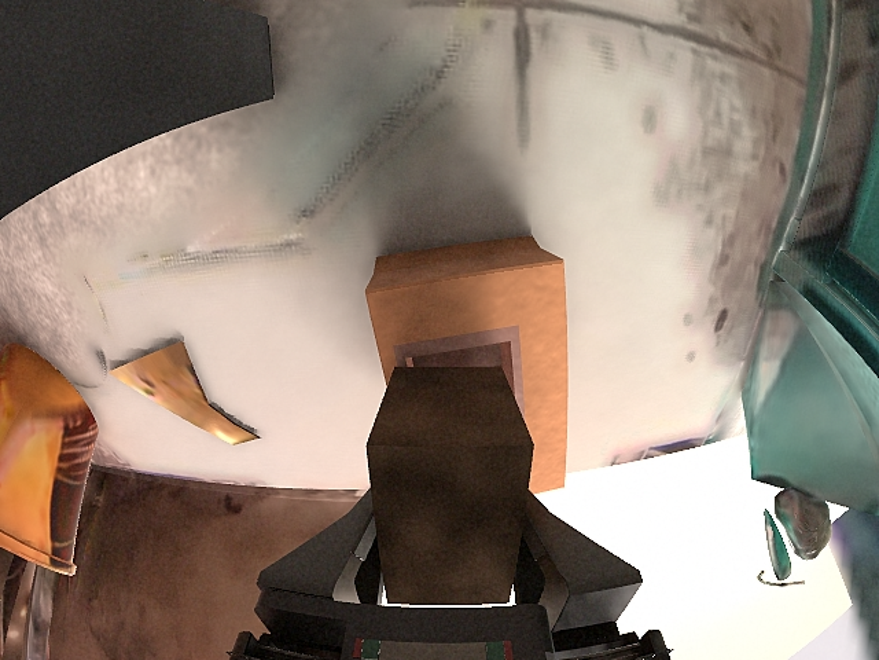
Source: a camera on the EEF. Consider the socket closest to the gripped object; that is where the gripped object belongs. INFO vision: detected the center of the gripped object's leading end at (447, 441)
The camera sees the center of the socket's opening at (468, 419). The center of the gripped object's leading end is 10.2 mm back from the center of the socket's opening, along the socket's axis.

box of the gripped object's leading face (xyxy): [394, 366, 501, 501]
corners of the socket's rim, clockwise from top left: (405, 358), (510, 340), (519, 467), (432, 482)
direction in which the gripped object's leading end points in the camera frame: [0.01, -0.24, 0.97]
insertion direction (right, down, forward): [-0.06, -0.35, 0.94]
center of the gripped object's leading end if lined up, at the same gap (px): (470, 430)
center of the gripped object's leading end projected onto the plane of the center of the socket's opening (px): (446, 429)
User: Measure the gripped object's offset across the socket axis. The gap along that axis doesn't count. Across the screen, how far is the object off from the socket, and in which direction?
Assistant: 12.2 mm to the left
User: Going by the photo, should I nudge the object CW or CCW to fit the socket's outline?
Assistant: Nudge it 9° CCW.
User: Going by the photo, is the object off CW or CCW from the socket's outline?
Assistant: It's off 9° CW.
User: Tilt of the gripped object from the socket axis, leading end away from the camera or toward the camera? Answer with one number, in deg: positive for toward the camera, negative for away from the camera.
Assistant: -7
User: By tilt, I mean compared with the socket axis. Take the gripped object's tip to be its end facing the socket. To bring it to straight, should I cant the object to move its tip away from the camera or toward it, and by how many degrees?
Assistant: Tip toward the camera, 7°
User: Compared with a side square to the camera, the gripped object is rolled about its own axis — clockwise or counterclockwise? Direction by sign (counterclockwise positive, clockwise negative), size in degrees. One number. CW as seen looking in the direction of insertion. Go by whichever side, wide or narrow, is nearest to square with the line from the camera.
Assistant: -1
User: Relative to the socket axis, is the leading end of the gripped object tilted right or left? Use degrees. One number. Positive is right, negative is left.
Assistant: 3
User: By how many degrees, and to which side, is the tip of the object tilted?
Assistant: 3° to the right
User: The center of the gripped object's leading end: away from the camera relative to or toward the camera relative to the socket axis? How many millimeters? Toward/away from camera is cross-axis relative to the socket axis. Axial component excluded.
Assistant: away, 4.0 mm
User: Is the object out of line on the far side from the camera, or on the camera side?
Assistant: On the far side from the camera, 4.0 mm.
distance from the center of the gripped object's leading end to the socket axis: 12.8 mm
